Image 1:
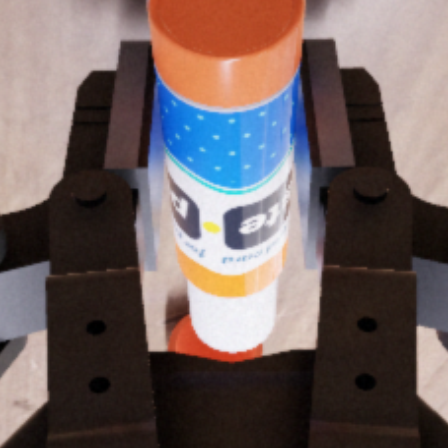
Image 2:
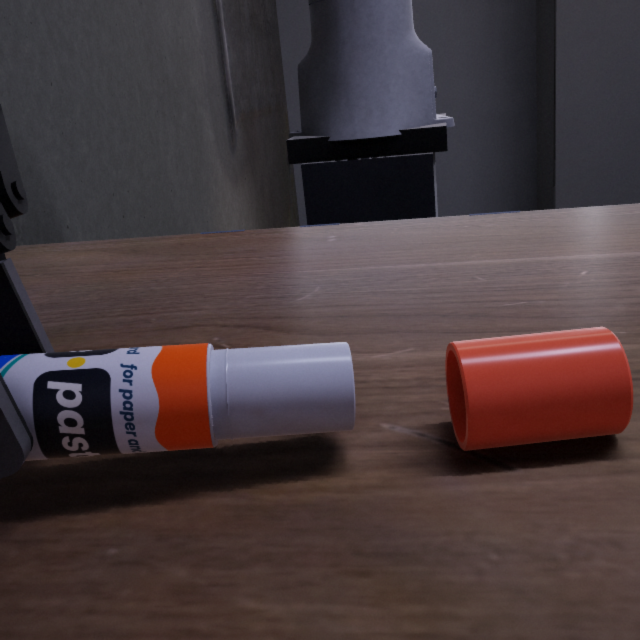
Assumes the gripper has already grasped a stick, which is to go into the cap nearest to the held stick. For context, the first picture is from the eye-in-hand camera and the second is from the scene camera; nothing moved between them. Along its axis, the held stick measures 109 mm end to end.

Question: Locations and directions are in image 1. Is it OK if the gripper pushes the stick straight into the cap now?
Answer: Not yet. Tilt the stick's tail end 3° right and 4° farther from the camera, pivoting on its leading end. Shift the stick 4 mm left and 4 mm farther from the camera. Then slide it straight in.
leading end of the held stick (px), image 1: (233,314)
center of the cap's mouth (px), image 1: (215,347)
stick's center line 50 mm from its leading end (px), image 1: (230,205)
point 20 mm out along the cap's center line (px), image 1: (218,308)
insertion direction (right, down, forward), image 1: [-0.05, 0.50, 0.86]
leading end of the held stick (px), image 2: (349,385)
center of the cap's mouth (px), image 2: (455,396)
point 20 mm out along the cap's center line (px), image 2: (369,405)
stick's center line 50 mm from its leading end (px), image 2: (132,400)
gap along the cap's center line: 24 mm
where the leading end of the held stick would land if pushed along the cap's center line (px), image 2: (452,375)
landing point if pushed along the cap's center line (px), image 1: (228,359)
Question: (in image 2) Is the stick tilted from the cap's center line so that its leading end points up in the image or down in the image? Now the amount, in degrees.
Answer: down, 2°
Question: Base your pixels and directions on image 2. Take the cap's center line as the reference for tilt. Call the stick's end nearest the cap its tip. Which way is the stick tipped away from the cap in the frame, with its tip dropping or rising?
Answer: dropping
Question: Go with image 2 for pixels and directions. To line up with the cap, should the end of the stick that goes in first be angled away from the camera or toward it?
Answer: toward
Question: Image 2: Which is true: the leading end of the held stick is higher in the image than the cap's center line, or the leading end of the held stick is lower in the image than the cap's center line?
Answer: higher
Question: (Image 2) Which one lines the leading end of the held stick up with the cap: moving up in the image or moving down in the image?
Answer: down
